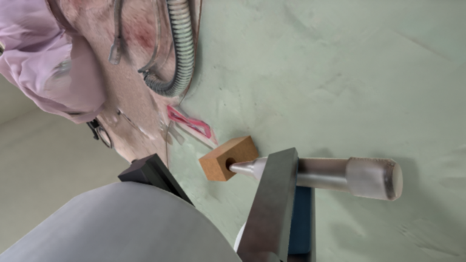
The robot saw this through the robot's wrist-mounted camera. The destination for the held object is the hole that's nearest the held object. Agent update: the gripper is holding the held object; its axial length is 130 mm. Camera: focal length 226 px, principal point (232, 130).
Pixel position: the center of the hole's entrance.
(230, 164)
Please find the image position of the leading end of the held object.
(231, 167)
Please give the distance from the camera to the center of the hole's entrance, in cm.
21.4 cm
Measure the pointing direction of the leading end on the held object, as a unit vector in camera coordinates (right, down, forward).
[-0.63, 0.08, 0.77]
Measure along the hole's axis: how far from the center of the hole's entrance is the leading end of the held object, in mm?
1.2 mm
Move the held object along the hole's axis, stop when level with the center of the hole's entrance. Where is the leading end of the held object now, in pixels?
(230, 167)
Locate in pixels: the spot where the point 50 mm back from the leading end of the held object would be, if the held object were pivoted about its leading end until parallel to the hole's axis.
(271, 167)
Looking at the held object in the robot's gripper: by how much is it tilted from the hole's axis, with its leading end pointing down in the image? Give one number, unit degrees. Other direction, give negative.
-3
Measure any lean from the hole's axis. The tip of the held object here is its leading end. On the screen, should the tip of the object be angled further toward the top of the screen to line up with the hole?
No
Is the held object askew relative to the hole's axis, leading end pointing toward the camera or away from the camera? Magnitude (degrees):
toward, 1°
